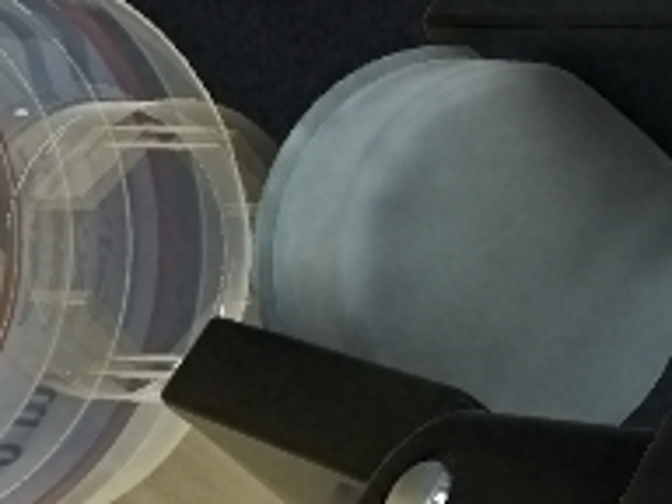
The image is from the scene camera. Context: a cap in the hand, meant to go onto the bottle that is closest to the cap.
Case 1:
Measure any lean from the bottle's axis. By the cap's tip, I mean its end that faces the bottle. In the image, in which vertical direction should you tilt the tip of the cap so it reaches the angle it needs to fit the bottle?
Down
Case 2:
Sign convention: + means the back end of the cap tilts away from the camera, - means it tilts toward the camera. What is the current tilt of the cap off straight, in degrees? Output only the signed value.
-12
